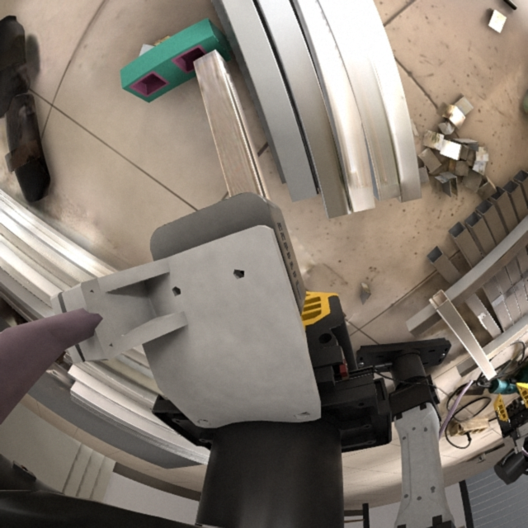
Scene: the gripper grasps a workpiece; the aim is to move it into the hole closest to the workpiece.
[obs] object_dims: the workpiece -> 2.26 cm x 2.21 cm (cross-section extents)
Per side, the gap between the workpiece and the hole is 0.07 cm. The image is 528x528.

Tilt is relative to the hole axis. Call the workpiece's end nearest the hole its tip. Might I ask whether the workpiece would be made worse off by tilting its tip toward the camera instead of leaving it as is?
No

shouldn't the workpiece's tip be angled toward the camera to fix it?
yes

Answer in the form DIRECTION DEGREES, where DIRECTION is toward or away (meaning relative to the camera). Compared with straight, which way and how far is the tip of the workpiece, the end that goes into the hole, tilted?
away 5

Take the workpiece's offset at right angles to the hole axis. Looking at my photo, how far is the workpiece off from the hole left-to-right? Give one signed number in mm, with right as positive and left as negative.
+13.8 mm

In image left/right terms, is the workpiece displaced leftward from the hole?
No

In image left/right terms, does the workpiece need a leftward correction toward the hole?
Yes
